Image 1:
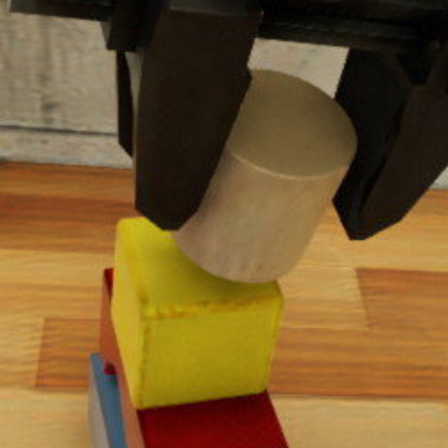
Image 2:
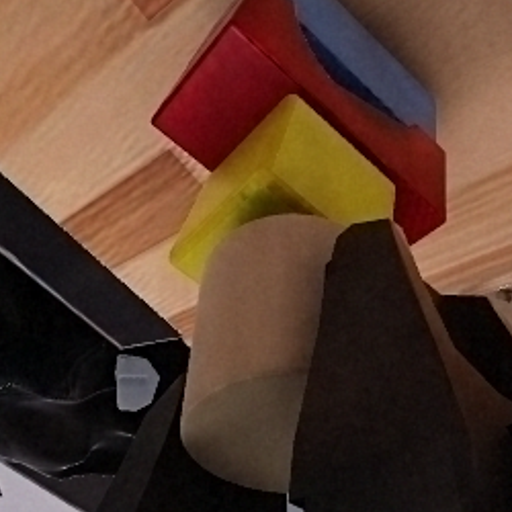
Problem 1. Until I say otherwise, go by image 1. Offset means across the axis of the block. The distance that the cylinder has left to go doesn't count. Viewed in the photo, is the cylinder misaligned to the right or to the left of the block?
Right
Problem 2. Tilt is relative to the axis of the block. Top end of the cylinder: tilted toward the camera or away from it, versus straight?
Toward
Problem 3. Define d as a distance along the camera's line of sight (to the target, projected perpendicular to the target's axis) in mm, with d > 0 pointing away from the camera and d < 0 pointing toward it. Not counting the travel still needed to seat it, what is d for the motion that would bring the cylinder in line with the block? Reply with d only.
-1.7
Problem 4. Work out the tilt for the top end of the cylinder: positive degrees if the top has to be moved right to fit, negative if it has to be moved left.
-10°
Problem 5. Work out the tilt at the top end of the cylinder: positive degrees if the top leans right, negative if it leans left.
+10°
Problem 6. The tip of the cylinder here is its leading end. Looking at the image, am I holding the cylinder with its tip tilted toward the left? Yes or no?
Yes
